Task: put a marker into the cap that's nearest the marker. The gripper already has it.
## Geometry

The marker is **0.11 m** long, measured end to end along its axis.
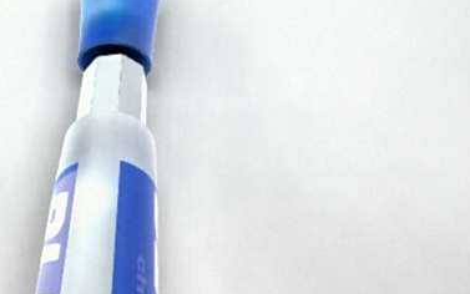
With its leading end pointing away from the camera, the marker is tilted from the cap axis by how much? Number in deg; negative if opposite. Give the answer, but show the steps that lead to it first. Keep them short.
If it were straight, the marker would be seen about 57° from end-on
It's seen about 38° from end-on
Its rear end leans 57 - 38 = 19° towards the camera, so its leading end points away from the camera
Answer: 19

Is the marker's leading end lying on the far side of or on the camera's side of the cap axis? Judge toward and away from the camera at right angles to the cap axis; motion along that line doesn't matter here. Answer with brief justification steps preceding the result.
Leading end at x=115, y=79, cap at x=114, y=64
Gap along the axis ≈ 5.7 mm
Pushed straight in, it lands at x=117, y=56
Its miss has a component of 7.6 px towards the camera
Scale that way ≈ 2.72 px/mm
Offset = 7.6 / 2.72 = 2.8 mm
Answer: Camera's side

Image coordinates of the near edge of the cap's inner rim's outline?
x=116, y=44

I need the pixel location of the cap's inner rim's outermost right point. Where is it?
x=148, y=67

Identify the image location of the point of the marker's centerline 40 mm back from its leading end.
x=101, y=241

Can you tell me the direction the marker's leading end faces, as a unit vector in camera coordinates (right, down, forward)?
[0.08, -0.61, 0.79]

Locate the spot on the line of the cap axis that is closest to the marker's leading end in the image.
x=112, y=86

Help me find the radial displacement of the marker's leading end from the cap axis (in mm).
2.8 mm
